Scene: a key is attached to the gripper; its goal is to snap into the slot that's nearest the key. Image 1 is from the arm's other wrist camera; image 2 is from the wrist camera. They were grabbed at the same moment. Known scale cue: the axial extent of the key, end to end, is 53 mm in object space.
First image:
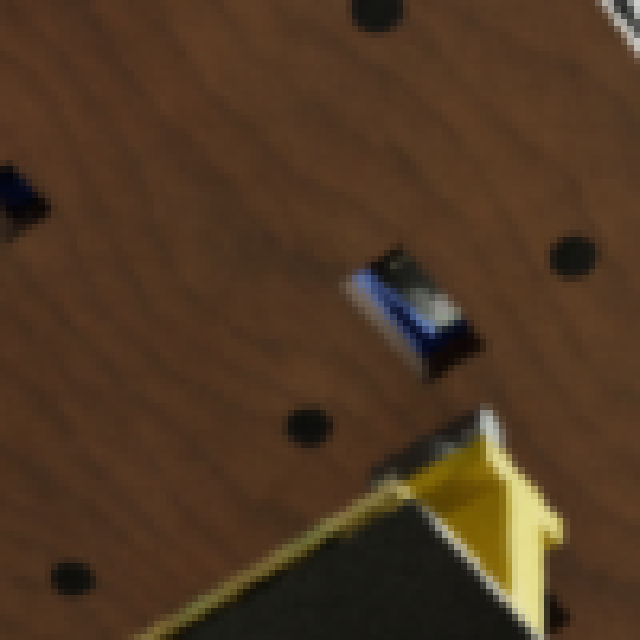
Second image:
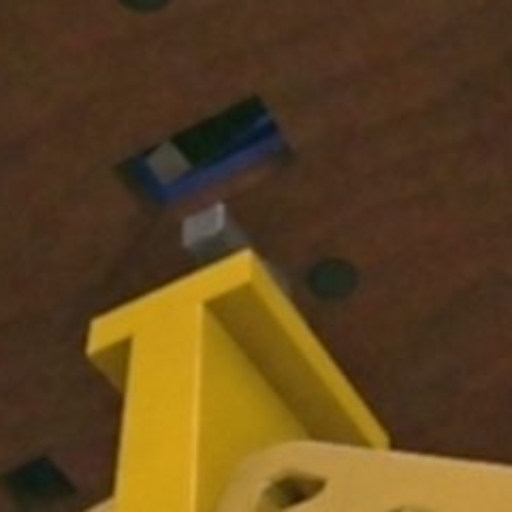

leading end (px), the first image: [433, 448]
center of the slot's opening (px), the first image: [414, 316]
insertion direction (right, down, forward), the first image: [-0.05, -0.54, 0.84]
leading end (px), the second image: [247, 271]
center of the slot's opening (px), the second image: [205, 164]
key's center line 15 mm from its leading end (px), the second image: [248, 384]
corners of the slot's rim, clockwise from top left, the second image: [111, 167], [257, 94], [298, 160], [156, 229]
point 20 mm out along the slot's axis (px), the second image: [197, 263]
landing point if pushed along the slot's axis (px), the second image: [248, 162]
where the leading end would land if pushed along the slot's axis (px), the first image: [421, 347]

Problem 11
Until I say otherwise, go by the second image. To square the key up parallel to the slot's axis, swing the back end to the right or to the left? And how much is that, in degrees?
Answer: 1° left

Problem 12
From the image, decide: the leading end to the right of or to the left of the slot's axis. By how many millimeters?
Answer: 5 mm right

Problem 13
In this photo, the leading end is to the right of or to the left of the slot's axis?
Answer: right

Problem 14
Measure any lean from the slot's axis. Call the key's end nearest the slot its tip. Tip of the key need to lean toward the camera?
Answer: No
